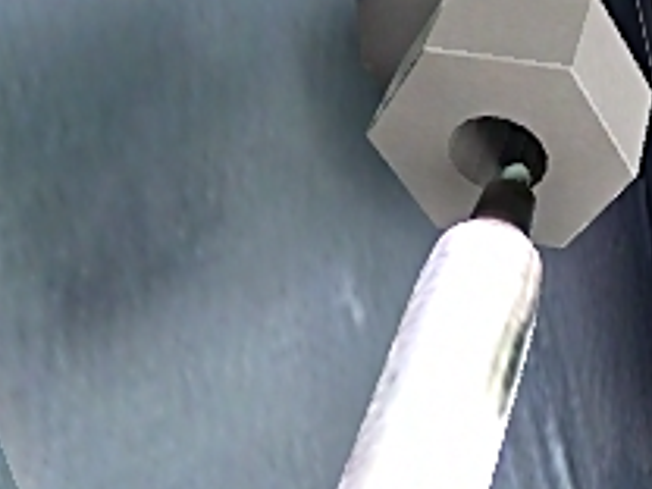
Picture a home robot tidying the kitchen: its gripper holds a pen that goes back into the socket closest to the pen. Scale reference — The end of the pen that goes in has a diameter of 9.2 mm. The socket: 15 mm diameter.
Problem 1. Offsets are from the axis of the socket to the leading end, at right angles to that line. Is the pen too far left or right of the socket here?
right

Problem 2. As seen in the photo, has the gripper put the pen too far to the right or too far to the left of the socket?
It has put it too far to the right.
